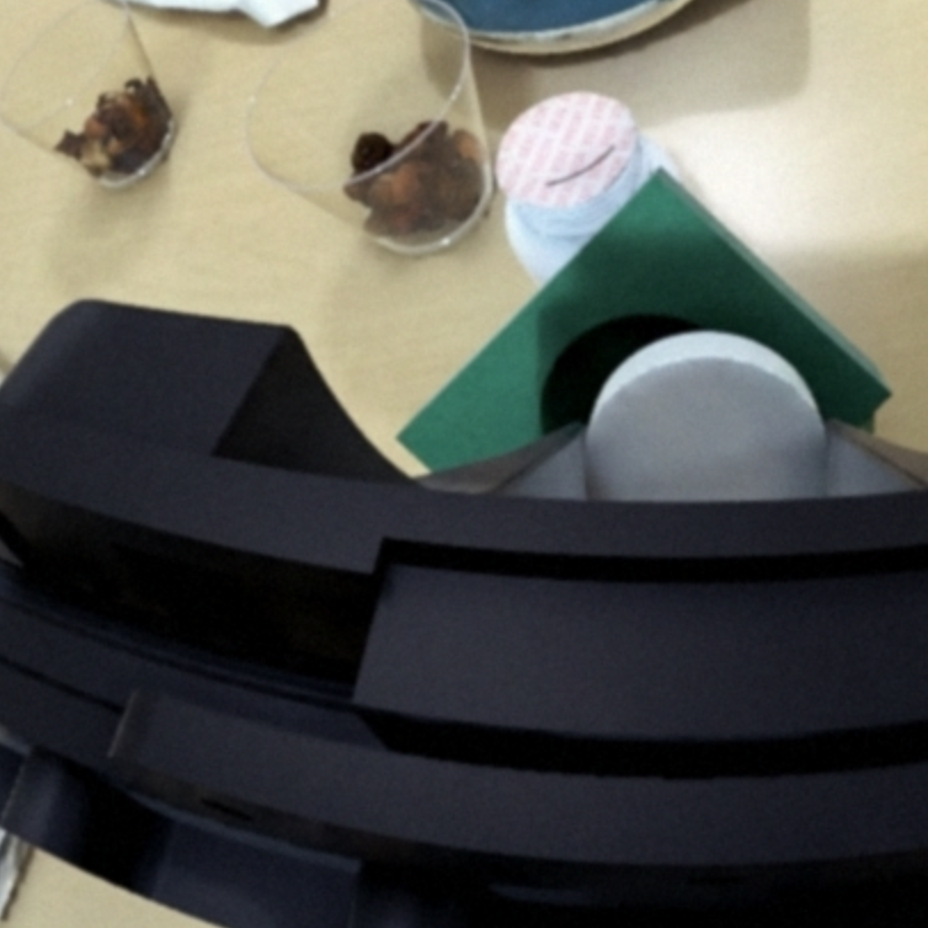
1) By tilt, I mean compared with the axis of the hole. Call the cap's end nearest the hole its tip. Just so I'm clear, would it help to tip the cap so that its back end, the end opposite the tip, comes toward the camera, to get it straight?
No
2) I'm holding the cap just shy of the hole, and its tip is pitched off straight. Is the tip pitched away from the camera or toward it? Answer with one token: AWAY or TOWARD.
AWAY
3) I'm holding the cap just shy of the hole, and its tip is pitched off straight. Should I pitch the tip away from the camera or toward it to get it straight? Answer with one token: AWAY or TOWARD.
TOWARD
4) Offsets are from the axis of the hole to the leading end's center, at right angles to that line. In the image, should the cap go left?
Yes
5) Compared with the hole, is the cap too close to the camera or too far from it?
Too close
